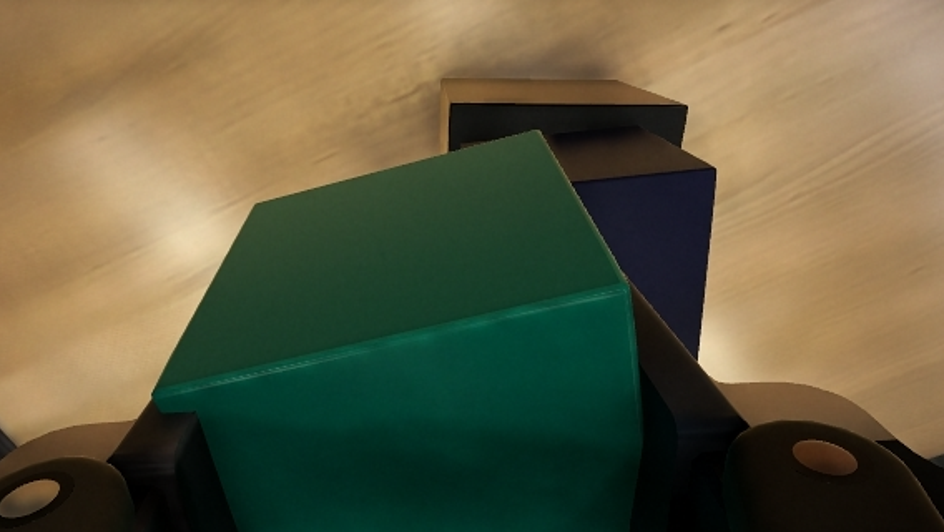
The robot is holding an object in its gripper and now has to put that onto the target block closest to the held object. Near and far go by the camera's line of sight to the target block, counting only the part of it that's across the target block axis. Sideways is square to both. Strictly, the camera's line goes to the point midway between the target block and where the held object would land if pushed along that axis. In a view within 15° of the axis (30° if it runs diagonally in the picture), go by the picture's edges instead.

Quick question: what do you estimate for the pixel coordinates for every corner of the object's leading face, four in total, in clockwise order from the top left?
(251, 203), (544, 125), (583, 366), (347, 416)
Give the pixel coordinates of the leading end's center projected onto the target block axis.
(638, 357)
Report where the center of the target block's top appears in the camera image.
(594, 289)
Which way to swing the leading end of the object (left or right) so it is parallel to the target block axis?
left
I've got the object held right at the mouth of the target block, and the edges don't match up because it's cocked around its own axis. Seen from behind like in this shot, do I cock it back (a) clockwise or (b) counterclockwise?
a
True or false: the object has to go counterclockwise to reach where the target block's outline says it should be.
False.
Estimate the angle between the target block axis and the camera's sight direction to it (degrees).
29
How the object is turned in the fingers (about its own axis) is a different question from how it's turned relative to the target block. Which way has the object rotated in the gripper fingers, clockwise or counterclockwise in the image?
Counterclockwise
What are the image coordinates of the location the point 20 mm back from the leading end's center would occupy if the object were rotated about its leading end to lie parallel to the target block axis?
(436, 352)
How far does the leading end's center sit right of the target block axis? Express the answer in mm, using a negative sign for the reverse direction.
-28.6
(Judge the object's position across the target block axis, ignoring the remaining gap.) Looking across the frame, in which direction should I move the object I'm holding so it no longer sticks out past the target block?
To the right.
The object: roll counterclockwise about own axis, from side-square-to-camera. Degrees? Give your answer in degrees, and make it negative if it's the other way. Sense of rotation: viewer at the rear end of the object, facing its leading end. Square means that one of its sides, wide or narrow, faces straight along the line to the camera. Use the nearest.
12
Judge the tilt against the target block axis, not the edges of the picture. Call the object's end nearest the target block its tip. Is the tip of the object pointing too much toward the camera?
Yes
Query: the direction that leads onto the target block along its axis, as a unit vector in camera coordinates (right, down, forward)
[-0.02, -0.43, 0.90]
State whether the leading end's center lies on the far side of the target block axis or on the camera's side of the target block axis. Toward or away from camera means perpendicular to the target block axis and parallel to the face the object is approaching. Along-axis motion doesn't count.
camera's side
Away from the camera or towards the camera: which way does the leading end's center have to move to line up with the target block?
away
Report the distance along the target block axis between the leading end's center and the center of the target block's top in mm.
29.3 mm
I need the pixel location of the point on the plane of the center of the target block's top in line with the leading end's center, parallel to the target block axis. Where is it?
(428, 234)
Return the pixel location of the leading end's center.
(432, 291)
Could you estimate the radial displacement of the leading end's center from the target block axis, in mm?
39.0
